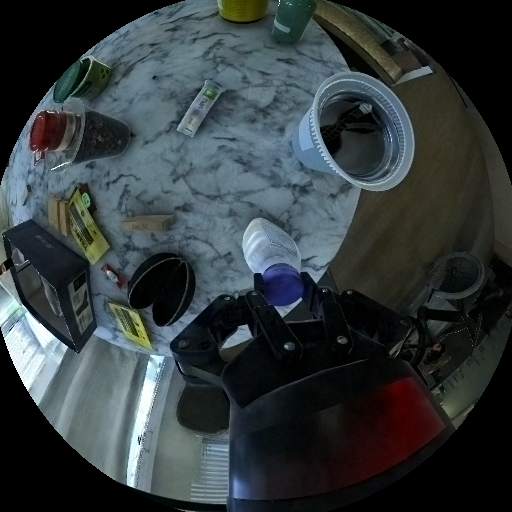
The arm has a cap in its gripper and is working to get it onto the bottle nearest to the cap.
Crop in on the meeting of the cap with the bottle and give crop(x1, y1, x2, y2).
crop(220, 240, 320, 340)
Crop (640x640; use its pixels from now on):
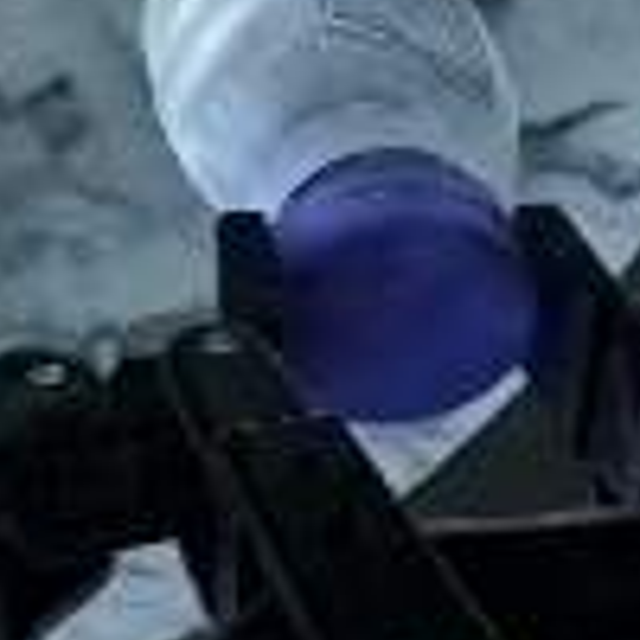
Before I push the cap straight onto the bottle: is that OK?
No. Swing the cap's rear end 3° to the right and 8° nearer to the camera, pivoting on its leading end. Then guide it straight on.
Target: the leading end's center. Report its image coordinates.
(388, 266)
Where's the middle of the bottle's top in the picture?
(383, 250)
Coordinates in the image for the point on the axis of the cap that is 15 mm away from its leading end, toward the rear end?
(403, 339)
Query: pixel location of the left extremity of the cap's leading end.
(257, 299)
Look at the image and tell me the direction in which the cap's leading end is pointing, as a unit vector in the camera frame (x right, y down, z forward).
[-0.04, -0.56, 0.83]
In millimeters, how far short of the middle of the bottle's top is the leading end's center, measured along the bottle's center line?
4.4 mm
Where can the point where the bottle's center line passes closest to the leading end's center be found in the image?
(388, 266)
